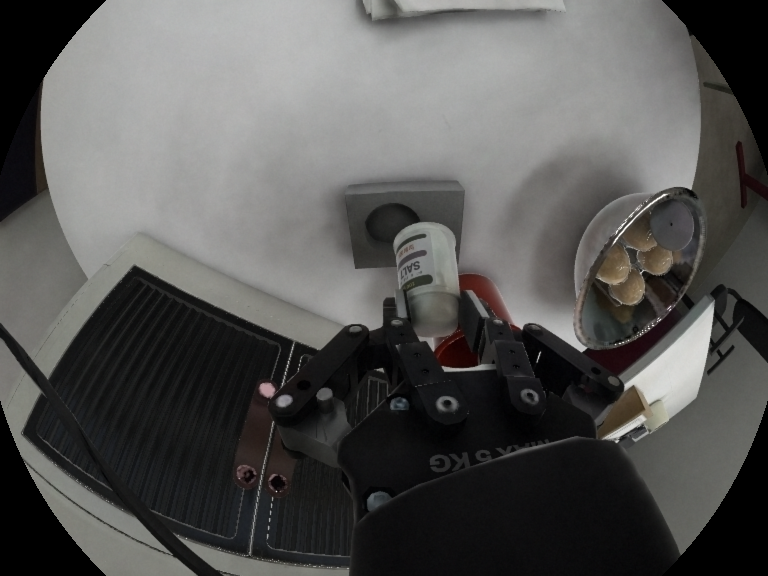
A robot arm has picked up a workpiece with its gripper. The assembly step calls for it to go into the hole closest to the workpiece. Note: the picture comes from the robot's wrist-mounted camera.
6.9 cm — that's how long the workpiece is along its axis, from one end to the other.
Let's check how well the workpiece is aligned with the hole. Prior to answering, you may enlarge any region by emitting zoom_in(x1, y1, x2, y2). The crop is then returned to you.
zoom_in(290, 200, 530, 440)
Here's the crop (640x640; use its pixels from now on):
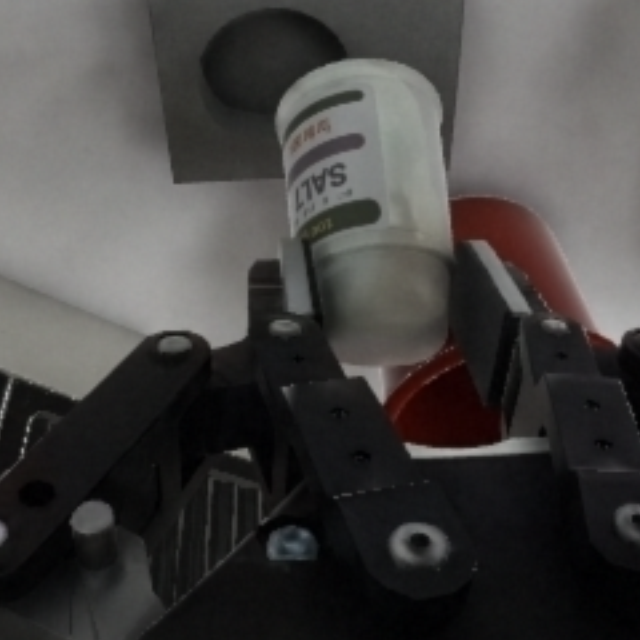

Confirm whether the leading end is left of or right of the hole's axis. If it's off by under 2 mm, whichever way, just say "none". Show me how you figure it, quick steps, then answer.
Leading end at (358, 114), hole at (274, 79)
Gap along the axis ≈ 22.6 mm
Pushed straight in, it lands at (348, 77)
Its miss has a component of 73.9 px right
Scale that way ≈ 3.39 px/mm
Offset = 73.9 / 3.39 = 21.8 mm
So: Right

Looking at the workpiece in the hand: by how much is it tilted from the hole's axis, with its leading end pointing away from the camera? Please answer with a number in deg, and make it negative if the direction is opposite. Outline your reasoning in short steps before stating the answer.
If it were straight, the workpiece would be seen about 30° from end-on
It's seen about 50° from end-on
Its back end leans 50 - 30 = 20° away from the camera, so its leading end points towards the camera
So: -20
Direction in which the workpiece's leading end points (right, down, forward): [-0.02, -0.86, 0.52]
